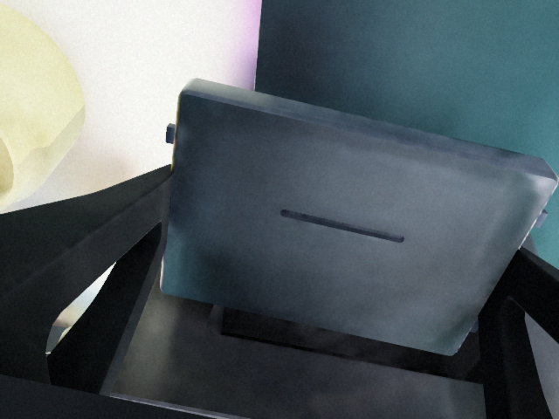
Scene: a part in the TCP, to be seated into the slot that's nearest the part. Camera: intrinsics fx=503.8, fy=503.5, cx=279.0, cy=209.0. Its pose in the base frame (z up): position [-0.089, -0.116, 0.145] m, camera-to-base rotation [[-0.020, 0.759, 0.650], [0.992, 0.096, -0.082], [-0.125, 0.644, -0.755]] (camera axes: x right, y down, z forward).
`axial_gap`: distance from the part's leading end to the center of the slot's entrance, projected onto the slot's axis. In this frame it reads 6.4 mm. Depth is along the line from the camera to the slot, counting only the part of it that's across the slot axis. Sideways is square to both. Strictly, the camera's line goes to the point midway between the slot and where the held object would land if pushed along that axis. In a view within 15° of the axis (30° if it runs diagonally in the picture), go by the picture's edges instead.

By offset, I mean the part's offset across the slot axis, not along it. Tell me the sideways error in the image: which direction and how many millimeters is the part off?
Left, 16.7 mm

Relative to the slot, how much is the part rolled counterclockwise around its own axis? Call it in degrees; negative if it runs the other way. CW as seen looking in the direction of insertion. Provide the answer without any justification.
0

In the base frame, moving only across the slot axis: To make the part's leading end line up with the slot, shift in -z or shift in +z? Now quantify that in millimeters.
-z, 0.6 mm

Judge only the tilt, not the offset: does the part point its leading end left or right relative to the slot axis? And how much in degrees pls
Left, 1 deg

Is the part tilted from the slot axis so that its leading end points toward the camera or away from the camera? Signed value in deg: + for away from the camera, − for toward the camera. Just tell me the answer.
-8

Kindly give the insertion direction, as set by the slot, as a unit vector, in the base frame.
[0.99, -0.12, 0.00]

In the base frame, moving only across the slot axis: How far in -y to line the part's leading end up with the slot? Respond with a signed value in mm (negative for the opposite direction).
-17.2

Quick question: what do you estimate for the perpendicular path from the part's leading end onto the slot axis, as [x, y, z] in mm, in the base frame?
[2.1, 17.2, -0.6]

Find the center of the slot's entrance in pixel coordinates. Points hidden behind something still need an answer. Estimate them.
(366,328)

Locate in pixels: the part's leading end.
(309,304)

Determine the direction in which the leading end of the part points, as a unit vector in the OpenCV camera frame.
[-0.20, 0.81, 0.55]

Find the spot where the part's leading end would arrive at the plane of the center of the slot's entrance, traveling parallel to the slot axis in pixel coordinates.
(305,318)
